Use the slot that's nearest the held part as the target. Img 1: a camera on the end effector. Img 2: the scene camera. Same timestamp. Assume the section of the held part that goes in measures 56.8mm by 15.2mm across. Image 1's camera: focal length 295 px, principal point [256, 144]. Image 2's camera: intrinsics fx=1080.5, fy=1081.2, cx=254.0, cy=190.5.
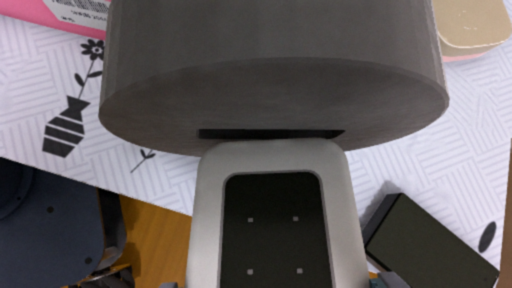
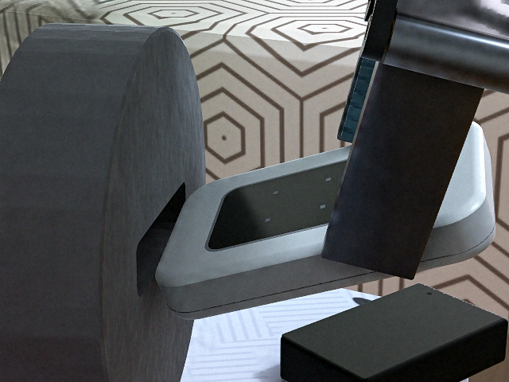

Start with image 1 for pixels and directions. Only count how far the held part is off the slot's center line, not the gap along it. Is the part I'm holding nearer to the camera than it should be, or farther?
It's farther than it should be.

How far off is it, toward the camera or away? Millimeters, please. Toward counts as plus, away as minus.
-5.7 mm

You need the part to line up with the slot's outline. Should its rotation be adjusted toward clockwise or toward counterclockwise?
It should be adjusted toward clockwise.

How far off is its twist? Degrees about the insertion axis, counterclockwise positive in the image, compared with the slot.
+11

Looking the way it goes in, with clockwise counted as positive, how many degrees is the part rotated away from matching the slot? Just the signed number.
-11

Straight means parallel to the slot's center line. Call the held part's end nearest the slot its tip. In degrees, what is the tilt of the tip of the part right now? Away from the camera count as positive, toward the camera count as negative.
+19°
